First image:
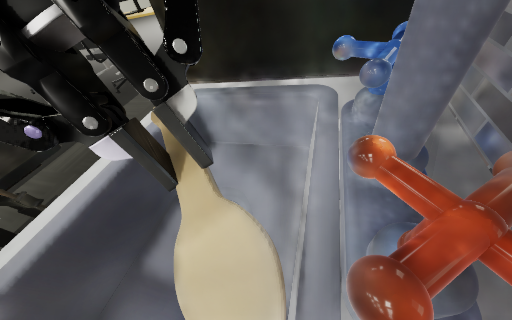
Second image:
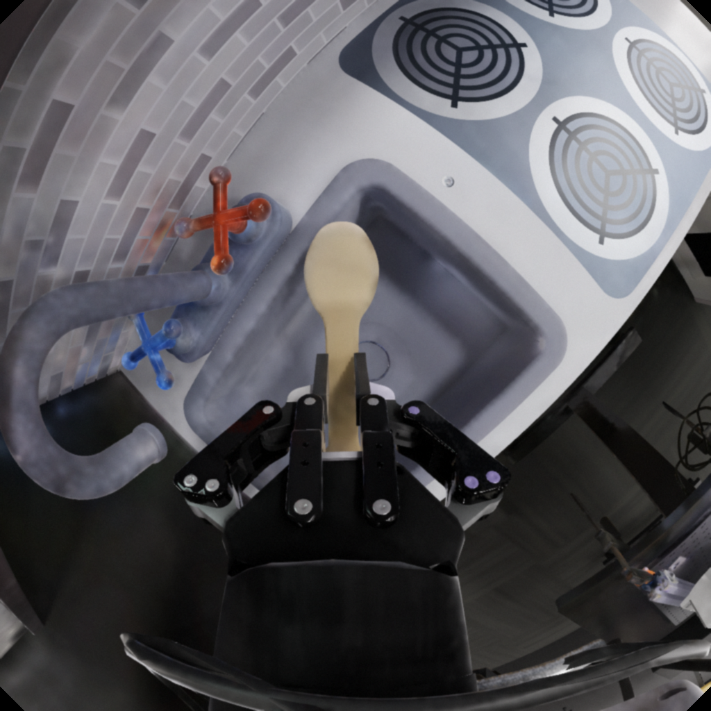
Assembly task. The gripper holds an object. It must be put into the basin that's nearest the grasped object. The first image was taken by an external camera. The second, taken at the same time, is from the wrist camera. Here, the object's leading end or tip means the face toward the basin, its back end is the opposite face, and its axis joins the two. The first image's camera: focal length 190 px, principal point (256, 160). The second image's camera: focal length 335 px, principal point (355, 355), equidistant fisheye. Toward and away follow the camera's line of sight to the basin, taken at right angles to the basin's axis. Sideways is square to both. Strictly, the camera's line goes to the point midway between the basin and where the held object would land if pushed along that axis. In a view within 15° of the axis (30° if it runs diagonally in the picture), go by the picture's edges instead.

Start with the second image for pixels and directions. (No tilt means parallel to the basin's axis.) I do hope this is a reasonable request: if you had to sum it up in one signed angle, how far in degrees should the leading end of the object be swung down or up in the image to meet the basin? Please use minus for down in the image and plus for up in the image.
+8°
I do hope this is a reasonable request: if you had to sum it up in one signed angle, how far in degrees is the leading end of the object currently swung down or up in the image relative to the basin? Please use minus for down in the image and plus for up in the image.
-8°
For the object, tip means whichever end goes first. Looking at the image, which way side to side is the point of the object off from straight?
Left
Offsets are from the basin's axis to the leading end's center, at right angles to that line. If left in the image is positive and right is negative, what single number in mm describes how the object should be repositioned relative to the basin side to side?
+2.8 mm
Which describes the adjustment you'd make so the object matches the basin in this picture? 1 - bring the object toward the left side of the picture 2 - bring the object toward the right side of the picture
1
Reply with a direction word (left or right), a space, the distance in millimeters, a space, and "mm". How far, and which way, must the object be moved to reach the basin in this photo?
left 2.8 mm
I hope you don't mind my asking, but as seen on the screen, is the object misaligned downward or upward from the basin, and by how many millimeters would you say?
Upward, 25.1 mm
